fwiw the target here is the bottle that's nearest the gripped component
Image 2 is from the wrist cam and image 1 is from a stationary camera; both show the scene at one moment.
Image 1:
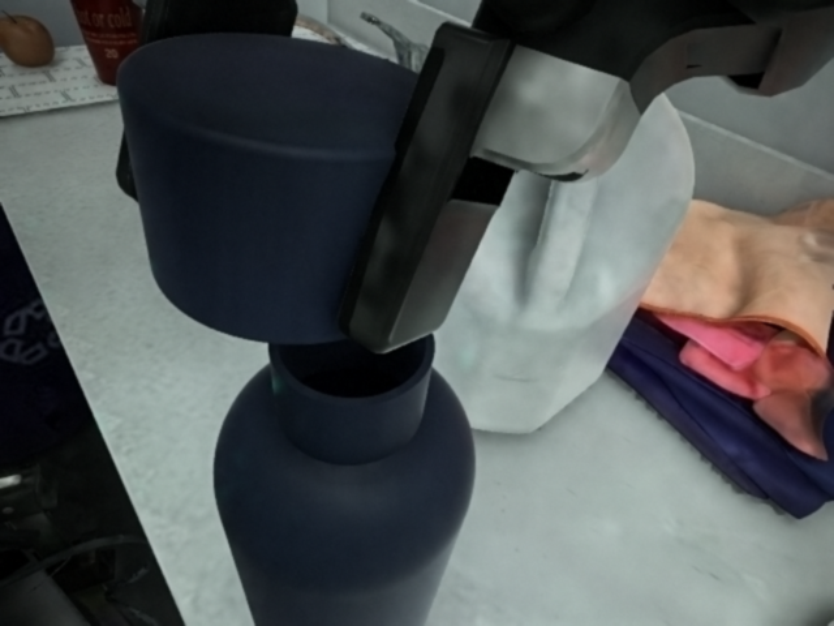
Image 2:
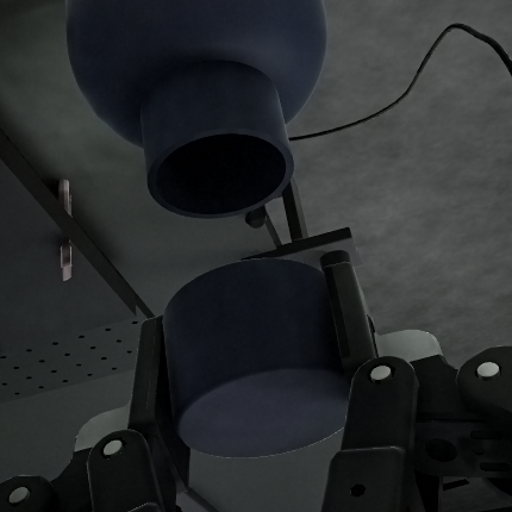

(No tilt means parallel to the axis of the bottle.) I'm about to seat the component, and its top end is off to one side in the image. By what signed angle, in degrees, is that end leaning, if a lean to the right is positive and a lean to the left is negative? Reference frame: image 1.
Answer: 4°

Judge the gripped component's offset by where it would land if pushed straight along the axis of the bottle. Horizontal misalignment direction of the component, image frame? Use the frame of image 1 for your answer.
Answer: left

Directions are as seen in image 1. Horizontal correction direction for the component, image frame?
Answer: right

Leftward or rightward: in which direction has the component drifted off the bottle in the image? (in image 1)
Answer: Leftward

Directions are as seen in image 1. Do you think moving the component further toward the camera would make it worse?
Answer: Yes

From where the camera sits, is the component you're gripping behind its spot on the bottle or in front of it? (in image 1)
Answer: In front

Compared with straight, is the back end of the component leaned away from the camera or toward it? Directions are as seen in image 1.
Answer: Away from the camera

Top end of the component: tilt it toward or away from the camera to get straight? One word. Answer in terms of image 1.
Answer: toward
